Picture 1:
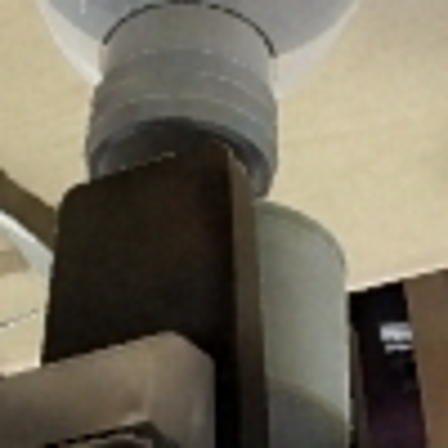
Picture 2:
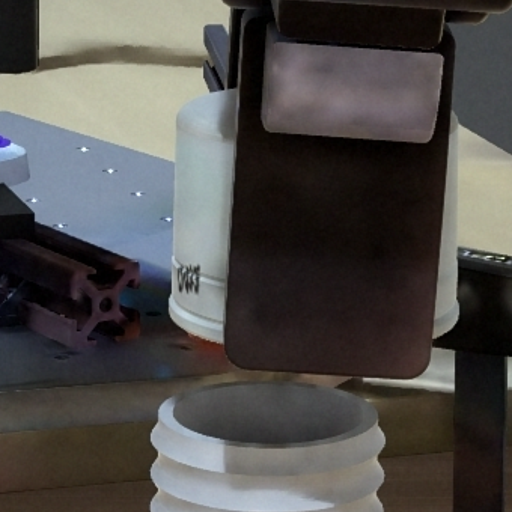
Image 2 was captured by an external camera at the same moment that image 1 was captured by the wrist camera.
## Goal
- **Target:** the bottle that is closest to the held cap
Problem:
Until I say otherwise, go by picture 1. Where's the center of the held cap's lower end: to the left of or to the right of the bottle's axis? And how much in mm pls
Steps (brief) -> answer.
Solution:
Leading end at (221, 267), bottle at (180, 178)
Gap along the axis ≈ 12.9 mm
Pushed straight on, it lands at (224, 187)
Its miss has a component of 44.4 px to the right
Scale that way ≈ 7.33 px/mm
Offset = 44.4 / 7.33 = 6.1 mm
Answer: 6.1 mm right
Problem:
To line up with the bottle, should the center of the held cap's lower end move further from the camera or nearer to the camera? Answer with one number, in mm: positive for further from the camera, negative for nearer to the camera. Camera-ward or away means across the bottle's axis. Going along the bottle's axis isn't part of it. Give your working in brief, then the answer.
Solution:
Picture 1: leading end at (221, 267), bottle at (180, 178)
Picture 2: leading end at (313, 315), bottle at (268, 413)
Let g be the gap along the axis, d the offset away from picture 1's camera, and s the offset to the right in picture 1
s ≈ 6.1 mm
In picture 1 it looks 11.1 mm out along the axis: 0.8 g + 0.61 d - 0.02 s = 11.1
In picture 2 it looks 11.0 mm out along the axis: 0.95 g - 0.28 d - 0.13 s = 11.0
Solving: g = 12.9 mm, d = 1.5 mm
Answer: -1.5
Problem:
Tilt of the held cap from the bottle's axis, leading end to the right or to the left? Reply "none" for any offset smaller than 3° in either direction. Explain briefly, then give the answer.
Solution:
Leading end at (221, 267)
10 mm back along its center line: (218, 338)
If it were straight, that would be at (218, 338)
The difference has a component of 0.4 px to the left
At about 8.24 px/mm, that's 0.4 / 8.24 = 0.0 mm
Its tail end leans asin(0.0 / 10) = 0° that way
Answer: none
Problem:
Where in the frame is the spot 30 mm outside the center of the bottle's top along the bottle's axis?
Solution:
(164, 386)
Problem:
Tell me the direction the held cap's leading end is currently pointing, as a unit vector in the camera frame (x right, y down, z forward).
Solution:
[0.00, -0.73, 0.68]
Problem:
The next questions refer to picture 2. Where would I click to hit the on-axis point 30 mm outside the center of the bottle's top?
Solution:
(272, 155)
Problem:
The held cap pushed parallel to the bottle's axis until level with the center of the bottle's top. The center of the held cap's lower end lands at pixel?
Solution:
(311, 424)
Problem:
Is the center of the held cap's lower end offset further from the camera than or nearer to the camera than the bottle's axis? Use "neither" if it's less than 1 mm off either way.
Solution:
nearer
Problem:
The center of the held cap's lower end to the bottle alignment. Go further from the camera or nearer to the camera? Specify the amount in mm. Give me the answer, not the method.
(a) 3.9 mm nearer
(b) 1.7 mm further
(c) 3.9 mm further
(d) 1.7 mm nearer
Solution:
c
